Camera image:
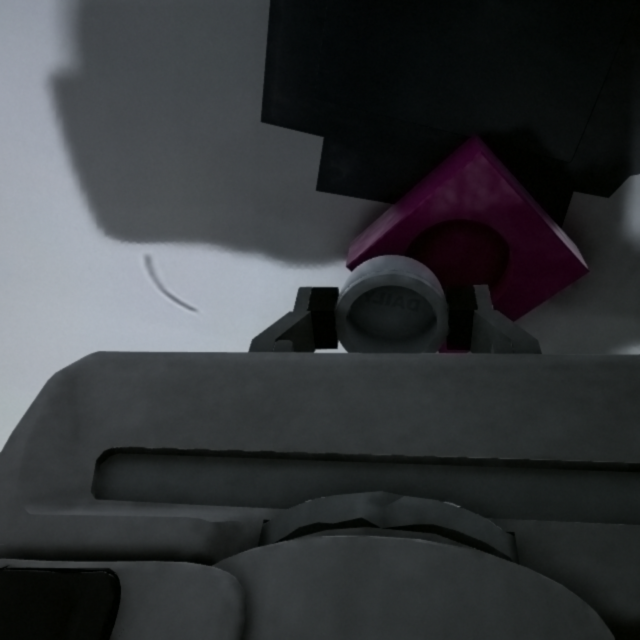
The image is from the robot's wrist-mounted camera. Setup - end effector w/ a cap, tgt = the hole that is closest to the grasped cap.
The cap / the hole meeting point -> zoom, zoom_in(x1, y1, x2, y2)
zoom_in(220, 70, 570, 420)
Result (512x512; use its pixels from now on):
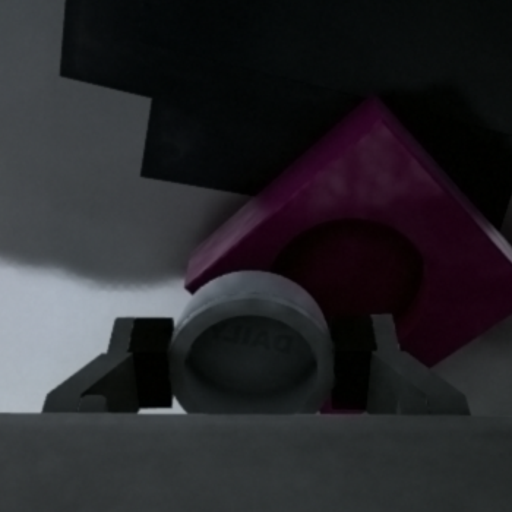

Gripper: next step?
Shift the cap 24.9 mm right and 2.6 mm towards the camera. Then push it straight in.
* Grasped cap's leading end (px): (250, 333)
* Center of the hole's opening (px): (345, 292)
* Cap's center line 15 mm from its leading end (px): (250, 364)
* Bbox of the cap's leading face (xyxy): [179, 268, 324, 393]
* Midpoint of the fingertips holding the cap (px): (251, 334)
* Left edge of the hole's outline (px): (265, 296)
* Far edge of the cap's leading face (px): (254, 393)
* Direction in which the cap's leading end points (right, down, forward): [0.12, -0.53, 0.84]
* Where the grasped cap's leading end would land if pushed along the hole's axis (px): (252, 305)
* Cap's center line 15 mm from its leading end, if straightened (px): (249, 365)
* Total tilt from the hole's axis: 1 degree
